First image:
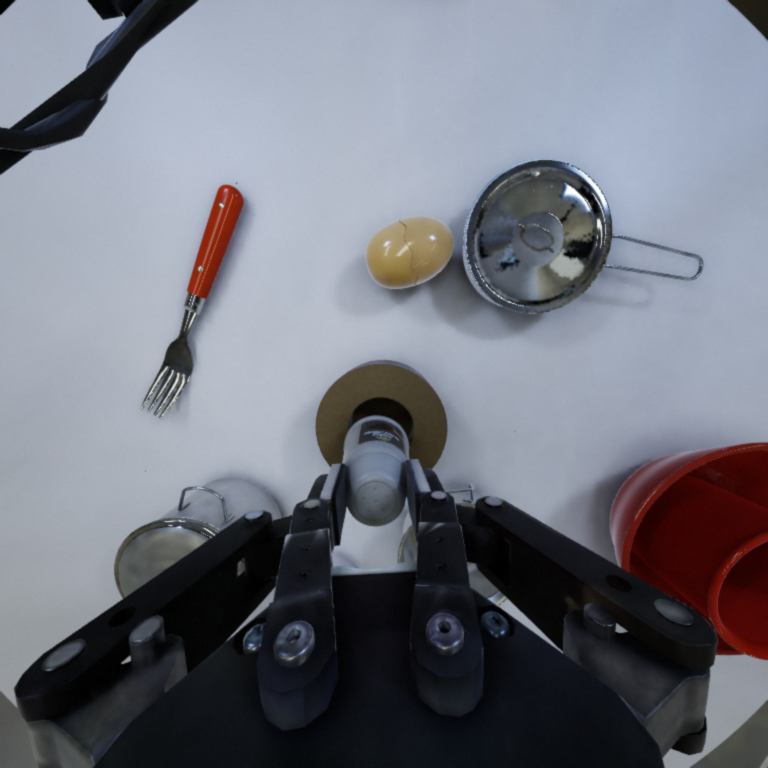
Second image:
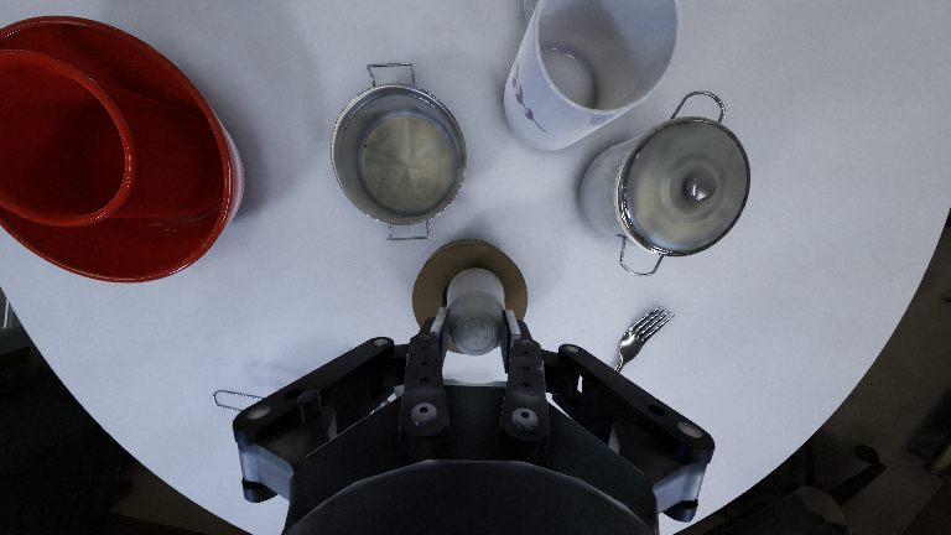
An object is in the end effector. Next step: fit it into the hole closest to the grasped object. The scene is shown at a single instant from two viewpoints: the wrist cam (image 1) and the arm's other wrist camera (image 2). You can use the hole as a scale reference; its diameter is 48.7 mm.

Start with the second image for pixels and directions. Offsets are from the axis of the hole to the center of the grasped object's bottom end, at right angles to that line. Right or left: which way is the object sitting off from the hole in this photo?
right
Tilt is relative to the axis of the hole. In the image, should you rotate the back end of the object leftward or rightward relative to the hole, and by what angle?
Rightward, 3°
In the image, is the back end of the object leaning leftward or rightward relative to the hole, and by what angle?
Leftward, 3°
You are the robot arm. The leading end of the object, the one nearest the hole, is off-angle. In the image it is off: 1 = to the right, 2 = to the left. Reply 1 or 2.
1
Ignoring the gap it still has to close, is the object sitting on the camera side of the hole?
Yes
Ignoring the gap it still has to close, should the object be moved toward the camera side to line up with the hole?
No
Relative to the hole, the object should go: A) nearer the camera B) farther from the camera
B
